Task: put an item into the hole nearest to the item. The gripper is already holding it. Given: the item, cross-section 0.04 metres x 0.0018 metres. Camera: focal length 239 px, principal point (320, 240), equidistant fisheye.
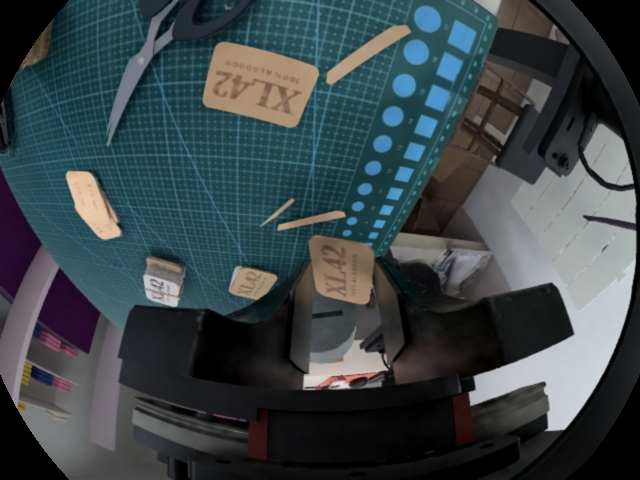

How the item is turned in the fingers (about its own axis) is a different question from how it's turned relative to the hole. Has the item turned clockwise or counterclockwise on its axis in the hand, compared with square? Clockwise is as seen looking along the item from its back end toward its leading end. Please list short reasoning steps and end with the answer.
Across its leading end, its midline runs from (321, 294) to (364, 304)
Square in the fingers, that would run from (319, 300) to (365, 297)
So it's rolled about 19° clockwise
So: Clockwise
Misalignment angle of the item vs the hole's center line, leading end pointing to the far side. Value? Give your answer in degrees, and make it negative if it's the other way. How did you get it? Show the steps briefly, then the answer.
Leading end at (342, 299)
50 mm back along its center line: (341, 251)
If it were straight, that would be at (342, 258)
The difference has a component of 7.9 px to the far side
At about 1.37 px/mm, that's 7.9 / 1.37 = 5.8 mm
Its back end leans asin(5.8 / 50) = 7° that way, so its leading end points to the near side
So: -7
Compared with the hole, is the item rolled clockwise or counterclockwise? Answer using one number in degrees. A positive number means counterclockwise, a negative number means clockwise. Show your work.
Across its leading end, its midline runs from (321, 294) to (364, 304)
Matched to the hole, that would run from (319, 302) to (364, 296)
So it's rolled about 25° clockwise
So: -25
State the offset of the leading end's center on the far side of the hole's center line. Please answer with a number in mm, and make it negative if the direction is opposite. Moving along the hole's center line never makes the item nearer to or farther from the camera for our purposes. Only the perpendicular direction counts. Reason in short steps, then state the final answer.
Leading end at (342, 299), hole at (318, 315)
Gap along the axis ≈ 34.8 mm
Pushed straight in, it lands at (342, 317)
Its miss has a component of 4.3 px to the near side
Scale that way ≈ 1.04 px/mm
Offset = 4.3 / 1.04 = 4.1 mm
So: -4.1
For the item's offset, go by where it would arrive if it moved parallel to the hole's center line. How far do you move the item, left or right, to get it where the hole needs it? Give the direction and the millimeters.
20.7 mm left
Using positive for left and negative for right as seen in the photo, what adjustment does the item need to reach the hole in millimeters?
+20.7 mm
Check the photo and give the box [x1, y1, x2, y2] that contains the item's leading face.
[320, 293, 364, 305]
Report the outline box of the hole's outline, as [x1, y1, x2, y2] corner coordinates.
[293, 310, 343, 320]
